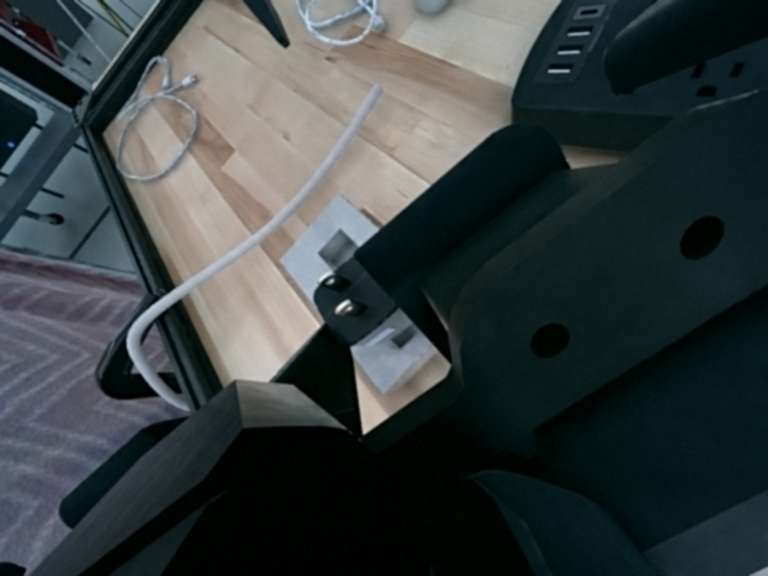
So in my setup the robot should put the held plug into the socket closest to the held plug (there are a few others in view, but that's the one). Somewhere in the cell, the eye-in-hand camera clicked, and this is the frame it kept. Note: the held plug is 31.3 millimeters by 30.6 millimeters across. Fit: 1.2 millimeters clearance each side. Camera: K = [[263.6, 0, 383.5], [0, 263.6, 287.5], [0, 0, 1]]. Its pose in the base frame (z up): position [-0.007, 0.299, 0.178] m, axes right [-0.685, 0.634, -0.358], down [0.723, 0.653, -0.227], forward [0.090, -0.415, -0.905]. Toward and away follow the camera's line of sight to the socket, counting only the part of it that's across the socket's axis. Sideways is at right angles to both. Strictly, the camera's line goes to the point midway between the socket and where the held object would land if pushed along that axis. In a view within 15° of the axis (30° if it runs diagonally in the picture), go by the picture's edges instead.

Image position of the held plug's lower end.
(384,308)
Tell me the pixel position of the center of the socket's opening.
(396,312)
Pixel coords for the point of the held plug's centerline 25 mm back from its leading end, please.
(366,302)
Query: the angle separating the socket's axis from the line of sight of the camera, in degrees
20
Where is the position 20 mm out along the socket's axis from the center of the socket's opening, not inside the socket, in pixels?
(384,307)
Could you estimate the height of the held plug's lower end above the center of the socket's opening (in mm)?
13.0
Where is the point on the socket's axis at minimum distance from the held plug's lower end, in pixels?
(388,309)
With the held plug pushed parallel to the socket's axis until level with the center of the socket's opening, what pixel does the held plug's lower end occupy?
(393,312)
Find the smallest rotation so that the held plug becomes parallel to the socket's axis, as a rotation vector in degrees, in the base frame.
[3, -1, 0]
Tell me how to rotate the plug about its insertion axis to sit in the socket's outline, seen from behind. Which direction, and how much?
Counterclockwise, 8 degrees
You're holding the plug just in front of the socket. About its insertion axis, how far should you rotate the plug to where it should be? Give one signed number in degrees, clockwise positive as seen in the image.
-8°
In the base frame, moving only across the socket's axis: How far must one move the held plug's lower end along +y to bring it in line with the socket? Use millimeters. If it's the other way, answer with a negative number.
1.8
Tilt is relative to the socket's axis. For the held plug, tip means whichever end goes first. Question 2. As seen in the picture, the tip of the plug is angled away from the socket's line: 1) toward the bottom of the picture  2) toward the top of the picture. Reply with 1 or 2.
2
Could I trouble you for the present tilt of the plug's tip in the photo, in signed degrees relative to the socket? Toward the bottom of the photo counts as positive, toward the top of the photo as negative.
-2°
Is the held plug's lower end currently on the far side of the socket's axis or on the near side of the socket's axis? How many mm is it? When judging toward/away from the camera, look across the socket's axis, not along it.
2.2 mm to the far side
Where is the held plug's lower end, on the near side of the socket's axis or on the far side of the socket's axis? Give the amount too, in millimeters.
2.2 mm to the far side
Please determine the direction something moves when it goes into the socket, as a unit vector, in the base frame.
[0.00, 0.00, -1.00]
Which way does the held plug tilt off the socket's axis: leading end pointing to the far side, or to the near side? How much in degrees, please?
3° to the far side
